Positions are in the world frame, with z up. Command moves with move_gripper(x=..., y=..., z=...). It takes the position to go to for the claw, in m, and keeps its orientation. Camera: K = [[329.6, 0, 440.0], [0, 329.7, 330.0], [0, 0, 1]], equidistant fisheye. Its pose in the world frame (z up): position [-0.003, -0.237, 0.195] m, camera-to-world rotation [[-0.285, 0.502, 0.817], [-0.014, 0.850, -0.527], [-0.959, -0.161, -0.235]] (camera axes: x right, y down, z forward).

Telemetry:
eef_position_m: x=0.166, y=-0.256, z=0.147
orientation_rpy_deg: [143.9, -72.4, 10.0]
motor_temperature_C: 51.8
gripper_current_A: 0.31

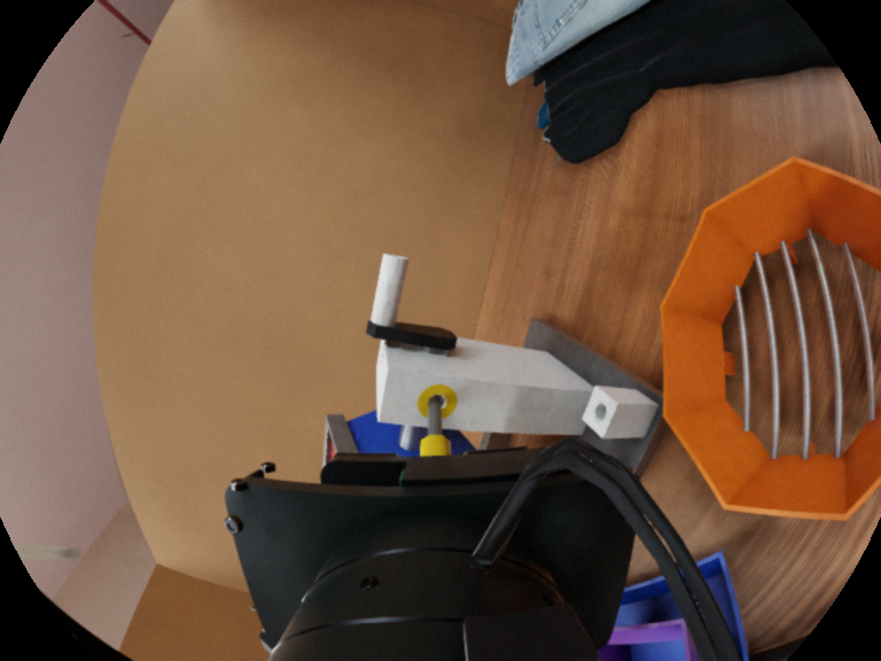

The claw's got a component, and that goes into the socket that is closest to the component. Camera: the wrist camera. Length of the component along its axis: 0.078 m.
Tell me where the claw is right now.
x=0.166, y=-0.256, z=0.147

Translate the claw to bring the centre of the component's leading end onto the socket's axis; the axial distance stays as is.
move_gripper(x=0.166, y=-0.256, z=0.145)
